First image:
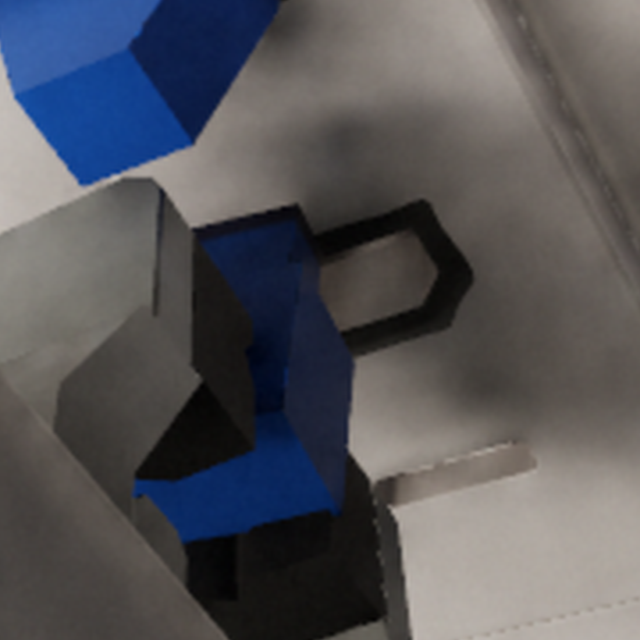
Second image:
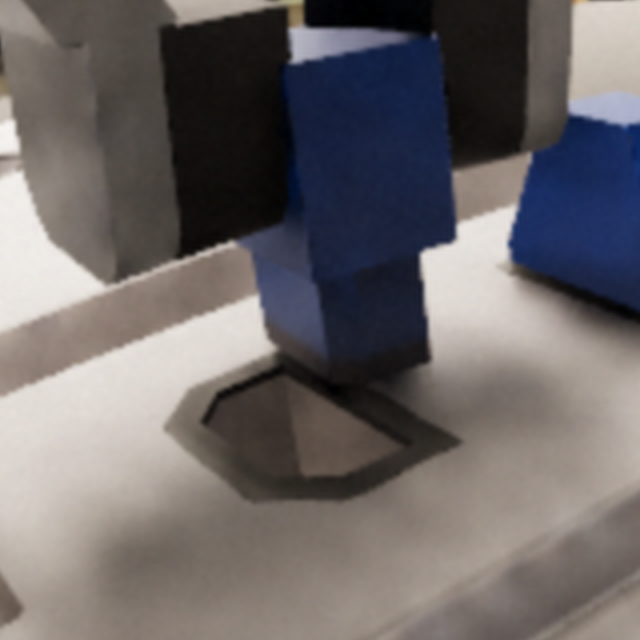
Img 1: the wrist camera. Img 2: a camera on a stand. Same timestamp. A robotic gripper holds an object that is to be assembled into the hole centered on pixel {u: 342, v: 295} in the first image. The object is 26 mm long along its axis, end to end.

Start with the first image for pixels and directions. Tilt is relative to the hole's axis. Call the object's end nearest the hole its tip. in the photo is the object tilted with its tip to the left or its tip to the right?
right

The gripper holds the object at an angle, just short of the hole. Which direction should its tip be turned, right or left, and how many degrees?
Left, 2 degrees

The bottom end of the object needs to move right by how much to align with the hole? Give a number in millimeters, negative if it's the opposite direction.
10.5

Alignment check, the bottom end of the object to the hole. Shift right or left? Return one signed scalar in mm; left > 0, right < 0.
-10.5

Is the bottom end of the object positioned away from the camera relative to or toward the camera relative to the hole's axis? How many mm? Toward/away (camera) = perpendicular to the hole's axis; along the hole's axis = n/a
Toward, 4.6 mm

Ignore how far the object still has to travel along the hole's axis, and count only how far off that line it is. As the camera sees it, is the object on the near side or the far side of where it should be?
the near side
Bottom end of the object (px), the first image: (230, 255)
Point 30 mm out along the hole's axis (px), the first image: (330, 572)
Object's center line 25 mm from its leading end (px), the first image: (188, 477)
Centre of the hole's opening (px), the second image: (289, 422)
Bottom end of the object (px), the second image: (339, 345)
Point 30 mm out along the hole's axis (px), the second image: (226, 32)
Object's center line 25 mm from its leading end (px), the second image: (298, 54)
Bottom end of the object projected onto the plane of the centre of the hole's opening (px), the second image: (341, 355)
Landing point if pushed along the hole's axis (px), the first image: (231, 248)
